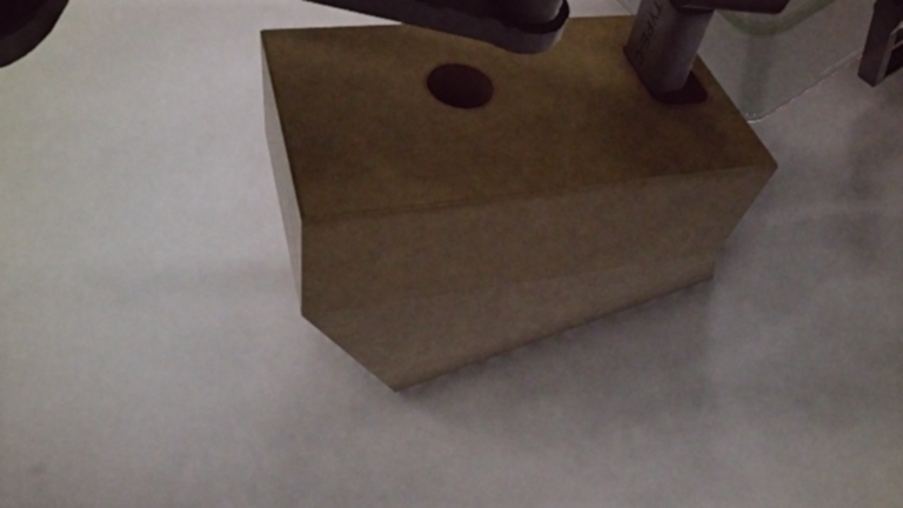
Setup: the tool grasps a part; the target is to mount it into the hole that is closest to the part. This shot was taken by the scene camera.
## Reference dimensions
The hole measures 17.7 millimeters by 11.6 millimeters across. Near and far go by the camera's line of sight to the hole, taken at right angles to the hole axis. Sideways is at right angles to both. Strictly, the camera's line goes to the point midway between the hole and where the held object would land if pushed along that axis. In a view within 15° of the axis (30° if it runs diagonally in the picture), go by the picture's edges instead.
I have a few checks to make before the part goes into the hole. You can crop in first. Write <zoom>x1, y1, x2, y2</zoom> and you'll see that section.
<zoom>580, 0, 770, 190</zoom>
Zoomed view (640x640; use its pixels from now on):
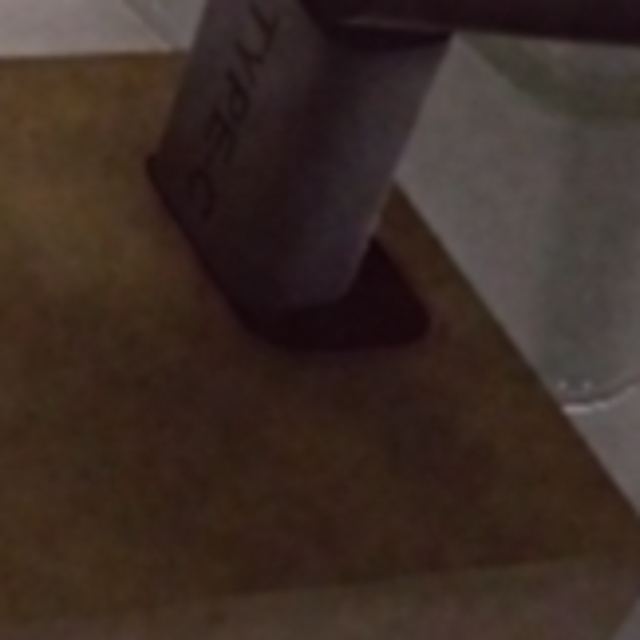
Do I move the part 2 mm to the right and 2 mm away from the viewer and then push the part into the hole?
Not yet. Swing the part's back end 4° to the right and 3° away from the viewer, pivoting on its leading end. Then make that move, and slide it straight in.
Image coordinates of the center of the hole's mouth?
[285, 242]
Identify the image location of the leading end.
[247, 226]
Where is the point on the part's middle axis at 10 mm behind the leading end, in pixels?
[305, 70]
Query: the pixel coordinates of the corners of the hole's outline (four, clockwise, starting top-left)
[127, 146], [305, 137], [450, 342], [263, 358]
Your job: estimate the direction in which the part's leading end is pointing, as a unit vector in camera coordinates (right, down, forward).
[-0.07, 0.59, 0.80]
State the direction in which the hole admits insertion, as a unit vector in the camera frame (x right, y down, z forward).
[-0.16, 0.61, 0.78]
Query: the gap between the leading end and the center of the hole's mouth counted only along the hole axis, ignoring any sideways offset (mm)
2
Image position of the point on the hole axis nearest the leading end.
[296, 219]
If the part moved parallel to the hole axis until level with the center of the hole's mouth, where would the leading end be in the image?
[237, 249]
